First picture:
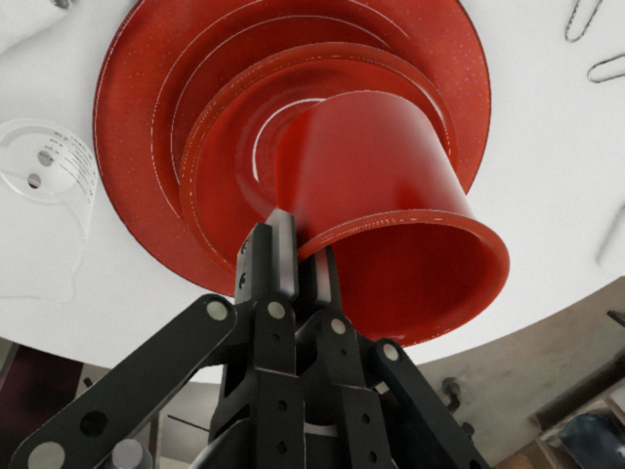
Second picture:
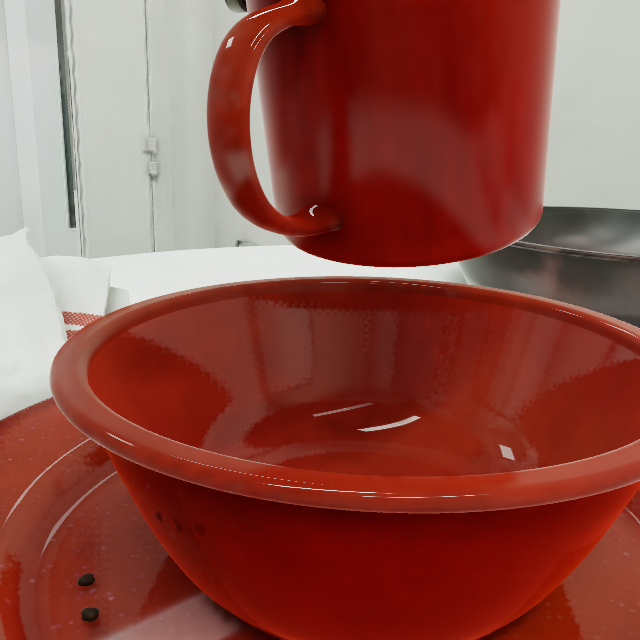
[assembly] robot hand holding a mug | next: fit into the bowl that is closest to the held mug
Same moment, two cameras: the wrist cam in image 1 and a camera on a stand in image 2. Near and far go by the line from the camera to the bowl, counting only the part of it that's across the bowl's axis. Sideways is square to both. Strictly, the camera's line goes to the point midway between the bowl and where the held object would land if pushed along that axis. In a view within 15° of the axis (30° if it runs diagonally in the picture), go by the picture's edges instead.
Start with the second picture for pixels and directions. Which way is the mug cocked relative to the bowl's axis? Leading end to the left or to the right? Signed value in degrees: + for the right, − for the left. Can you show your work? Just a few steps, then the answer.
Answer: Leading end at (406, 215)
50 mm back along its center line: (401, 43)
If it were straight, that would be at (417, 42)
The difference has a component of 16.2 px to the left
At about 3.58 px/mm, that's 16.2 / 3.58 = 4.5 mm
Its tail end leans asin(4.5 / 50) = 5° that way, so its leading end points to the right
Answer: +5
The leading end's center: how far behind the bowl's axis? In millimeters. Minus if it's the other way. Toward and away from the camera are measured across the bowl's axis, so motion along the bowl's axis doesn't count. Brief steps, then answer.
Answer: The second picture: leading end at (406, 215), bowl at (371, 341)
The first picture: leading end at (354, 160), bowl at (324, 191)
Let g be the gap along the axis, d the offset away from the second picture's camera, and s the offset to the right in the second picture
s ≈ 8.0 mm
In the second picture it looks 39.3 mm out along the axis: 0.95 g + 0.3 d - 0.01 s = 39.3
In the first picture it looks -7.9 mm out along the axis: 0.54 g - 0.78 d + 0.31 s = -7.9
Solving: g = 30.6 mm, d = 34.5 mm
Answer: +34.5
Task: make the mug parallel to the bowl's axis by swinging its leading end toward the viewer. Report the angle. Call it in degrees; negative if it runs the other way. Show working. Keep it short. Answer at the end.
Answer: If it were straight, the mug would be seen about 83° from end-on
It's seen about 69° from end-on
Its tail end leans 83 - 69 = 14° toward the viewer, so its leading end points away from the viewer
Answer: +14
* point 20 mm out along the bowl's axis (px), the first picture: (332, 208)
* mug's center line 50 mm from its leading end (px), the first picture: (373, 236)
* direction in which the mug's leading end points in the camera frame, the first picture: [-0.10, -0.75, 0.65]
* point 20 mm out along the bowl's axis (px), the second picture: (375, 270)
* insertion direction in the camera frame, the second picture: [-0.03, 0.96, 0.27]
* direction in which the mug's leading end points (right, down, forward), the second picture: [0.09, 0.87, 0.48]
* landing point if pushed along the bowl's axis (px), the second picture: (400, 311)
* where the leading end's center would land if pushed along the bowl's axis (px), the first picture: (339, 135)
